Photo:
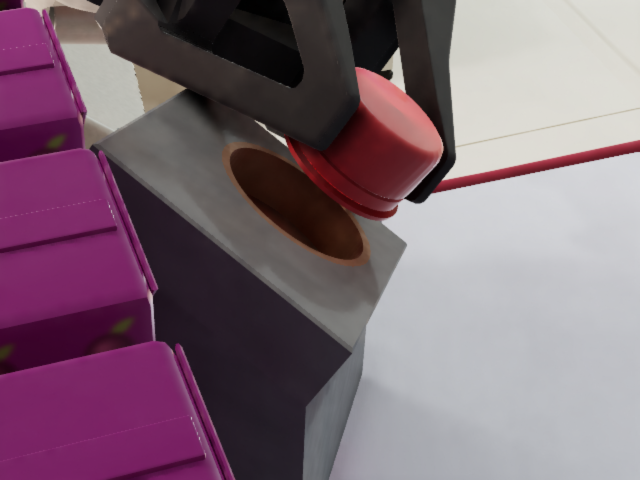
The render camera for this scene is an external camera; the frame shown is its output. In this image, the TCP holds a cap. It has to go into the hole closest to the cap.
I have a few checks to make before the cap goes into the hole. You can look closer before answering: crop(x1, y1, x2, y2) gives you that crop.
crop(220, 40, 480, 300)
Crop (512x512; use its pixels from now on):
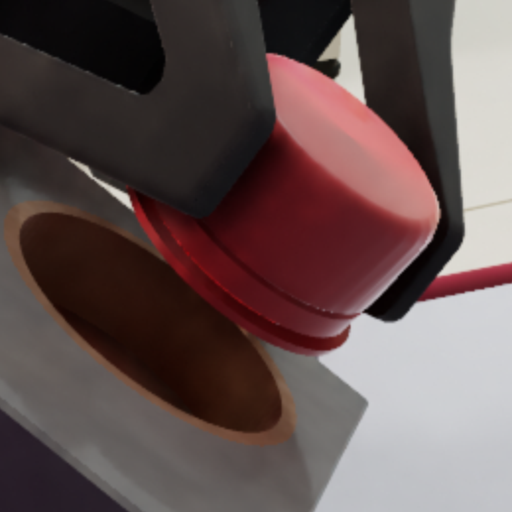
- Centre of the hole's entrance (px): [153, 320]
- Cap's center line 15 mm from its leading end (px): [314, 168]
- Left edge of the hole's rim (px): [26, 218]
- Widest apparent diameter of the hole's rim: 323 px
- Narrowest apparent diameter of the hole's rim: 113 px
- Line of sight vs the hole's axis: 69.5°
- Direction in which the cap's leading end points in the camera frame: [-0.62, 0.66, 0.42]
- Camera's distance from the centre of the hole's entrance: 30.7 cm
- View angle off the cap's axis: 67.7°
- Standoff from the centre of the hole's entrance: 12.6 mm
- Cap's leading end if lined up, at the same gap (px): [215, 242]
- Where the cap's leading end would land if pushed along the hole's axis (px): [171, 335]

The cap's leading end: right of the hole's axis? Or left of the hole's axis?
Right

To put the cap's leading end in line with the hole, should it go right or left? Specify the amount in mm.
2.8 mm left

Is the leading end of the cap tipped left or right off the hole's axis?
Left

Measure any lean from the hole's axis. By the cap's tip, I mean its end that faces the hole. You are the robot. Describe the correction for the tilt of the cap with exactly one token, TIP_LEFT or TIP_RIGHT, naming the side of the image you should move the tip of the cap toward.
TIP_RIGHT

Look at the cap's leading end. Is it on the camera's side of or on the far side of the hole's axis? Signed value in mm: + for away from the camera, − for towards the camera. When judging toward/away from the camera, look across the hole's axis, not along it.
-0.1

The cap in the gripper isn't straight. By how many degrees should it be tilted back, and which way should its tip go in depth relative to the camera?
4.1°, tip toward the camera

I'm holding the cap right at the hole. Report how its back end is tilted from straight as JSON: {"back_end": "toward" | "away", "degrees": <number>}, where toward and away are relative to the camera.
{"back_end": "toward", "degrees": 4.1}
